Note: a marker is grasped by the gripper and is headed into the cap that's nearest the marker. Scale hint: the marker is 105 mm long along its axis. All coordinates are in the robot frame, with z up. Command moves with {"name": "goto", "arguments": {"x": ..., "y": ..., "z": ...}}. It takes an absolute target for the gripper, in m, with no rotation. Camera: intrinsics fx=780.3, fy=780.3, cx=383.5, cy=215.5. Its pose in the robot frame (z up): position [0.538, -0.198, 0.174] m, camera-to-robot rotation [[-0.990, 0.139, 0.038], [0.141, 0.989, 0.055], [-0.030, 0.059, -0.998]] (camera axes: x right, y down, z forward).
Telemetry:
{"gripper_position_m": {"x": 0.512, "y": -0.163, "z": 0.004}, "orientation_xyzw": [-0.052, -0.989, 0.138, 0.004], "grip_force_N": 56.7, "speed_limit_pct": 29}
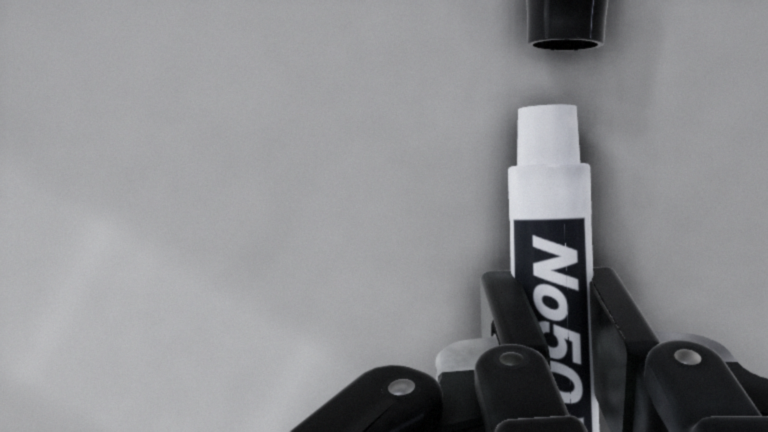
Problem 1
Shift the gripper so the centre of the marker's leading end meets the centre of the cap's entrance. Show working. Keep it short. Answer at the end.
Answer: Now at {"x": 0.512, "y": -0.163, "z": 0.004}
Move by {"x": -0.005, "y": -0.012, "z": 0.001}
x: 0.512 - 0.005 = 0.507
y: -0.163 - 0.012 = -0.175
z: 0.004 + 0.001 = 0.005
So: {"name": "goto", "arguments": {"x": 0.507, "y": -0.175, "z": 0.005}}
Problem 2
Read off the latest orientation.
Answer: [-0.052, -0.989, 0.138, 0.004]
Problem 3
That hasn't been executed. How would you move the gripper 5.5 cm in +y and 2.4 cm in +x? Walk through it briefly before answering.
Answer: Now at {"x": 0.512, "y": -0.163, "z": 0.004}
Move by {"x": 0.024, "y": 0.055, "z": 0.000}
x: 0.512 + 0.024 = 0.536
y: -0.163 + 0.055 = -0.108
z: 0.004 + 0.000 = 0.004
So: {"name": "goto", "arguments": {"x": 0.536, "y": -0.108, "z": 0.004}}
